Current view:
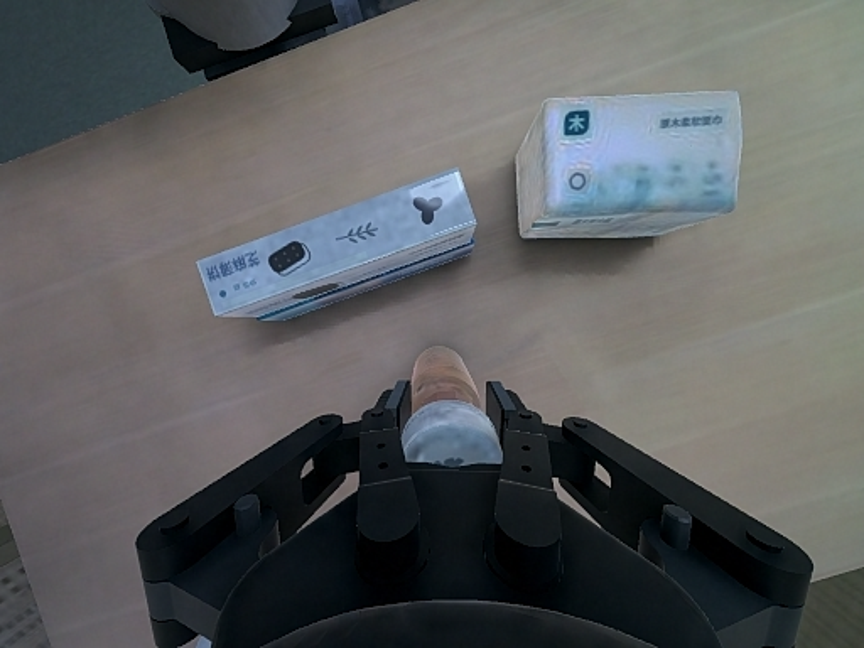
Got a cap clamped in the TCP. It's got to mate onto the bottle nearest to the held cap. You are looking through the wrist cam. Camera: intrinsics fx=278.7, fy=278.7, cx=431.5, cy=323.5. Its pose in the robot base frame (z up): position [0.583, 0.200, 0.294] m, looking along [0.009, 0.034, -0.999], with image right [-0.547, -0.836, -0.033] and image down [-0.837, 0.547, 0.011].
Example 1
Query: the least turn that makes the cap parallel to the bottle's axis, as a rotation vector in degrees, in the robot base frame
[4, 7, 0]
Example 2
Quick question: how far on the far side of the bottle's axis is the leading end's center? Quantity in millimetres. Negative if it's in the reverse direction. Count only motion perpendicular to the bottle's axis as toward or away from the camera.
-3.2
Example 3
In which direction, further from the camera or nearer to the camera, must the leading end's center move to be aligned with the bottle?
Further
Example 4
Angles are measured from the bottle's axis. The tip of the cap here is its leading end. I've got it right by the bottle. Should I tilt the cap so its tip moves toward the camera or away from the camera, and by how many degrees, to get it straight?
Tip away from the camera, 8°
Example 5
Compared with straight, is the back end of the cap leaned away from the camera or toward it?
Away from the camera
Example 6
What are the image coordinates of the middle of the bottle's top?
(447, 432)
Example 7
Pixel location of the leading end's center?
(449, 445)
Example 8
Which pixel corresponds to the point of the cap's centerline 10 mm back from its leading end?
(450, 460)
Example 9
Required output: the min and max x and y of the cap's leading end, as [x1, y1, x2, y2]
[401, 399, 497, 488]
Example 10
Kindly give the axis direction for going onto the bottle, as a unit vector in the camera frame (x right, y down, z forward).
[0.03, -0.01, 1.00]
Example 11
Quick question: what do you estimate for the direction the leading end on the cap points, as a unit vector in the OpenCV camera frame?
[0.02, -0.16, 0.99]
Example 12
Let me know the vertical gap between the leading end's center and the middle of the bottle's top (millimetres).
21.5 mm
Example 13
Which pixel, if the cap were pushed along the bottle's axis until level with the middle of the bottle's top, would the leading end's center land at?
(447, 425)
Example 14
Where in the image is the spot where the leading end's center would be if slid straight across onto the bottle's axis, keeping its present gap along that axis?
(449, 452)
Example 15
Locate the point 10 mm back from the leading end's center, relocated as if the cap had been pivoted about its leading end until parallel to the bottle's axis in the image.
(449, 456)
